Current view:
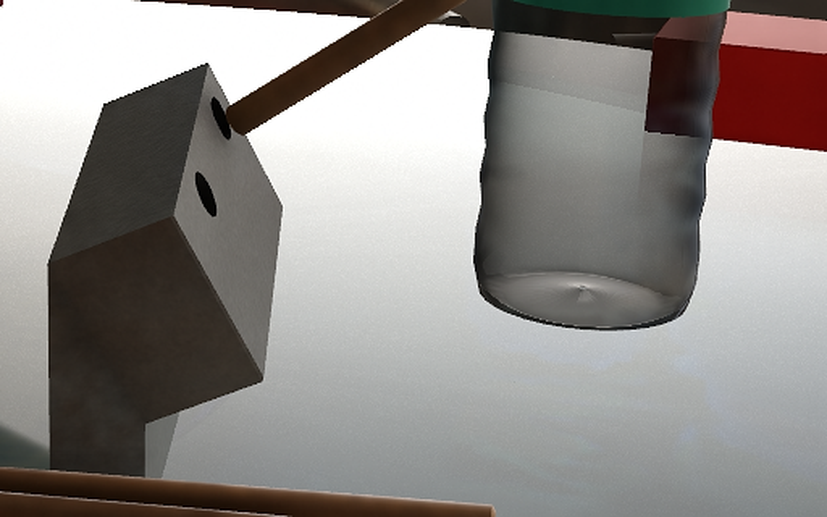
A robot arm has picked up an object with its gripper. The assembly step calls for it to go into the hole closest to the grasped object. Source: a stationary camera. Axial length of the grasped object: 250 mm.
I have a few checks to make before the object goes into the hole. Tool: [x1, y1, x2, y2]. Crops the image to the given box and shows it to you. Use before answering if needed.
[180, 40, 380, 240]
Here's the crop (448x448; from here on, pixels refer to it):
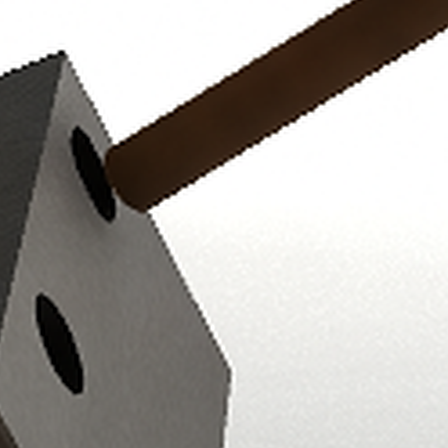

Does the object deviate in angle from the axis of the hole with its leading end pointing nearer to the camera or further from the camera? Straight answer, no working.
further

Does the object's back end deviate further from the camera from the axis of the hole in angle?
no

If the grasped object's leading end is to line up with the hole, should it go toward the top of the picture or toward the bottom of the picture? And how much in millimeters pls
up, 1.7 mm

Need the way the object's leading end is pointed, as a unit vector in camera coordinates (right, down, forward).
[-0.81, 0.43, 0.40]

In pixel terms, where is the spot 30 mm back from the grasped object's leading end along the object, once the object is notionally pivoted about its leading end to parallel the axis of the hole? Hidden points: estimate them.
[407, 71]

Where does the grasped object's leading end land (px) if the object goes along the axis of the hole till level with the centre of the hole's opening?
[98, 192]

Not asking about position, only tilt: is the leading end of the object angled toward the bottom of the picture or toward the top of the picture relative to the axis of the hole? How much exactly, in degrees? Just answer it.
down, 9°

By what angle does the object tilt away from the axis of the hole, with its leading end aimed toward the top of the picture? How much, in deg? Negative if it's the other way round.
-9

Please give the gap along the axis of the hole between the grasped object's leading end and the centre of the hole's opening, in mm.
2.5 mm

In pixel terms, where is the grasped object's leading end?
[122, 183]

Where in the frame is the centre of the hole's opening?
[93, 174]

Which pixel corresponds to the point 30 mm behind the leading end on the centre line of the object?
[368, 32]
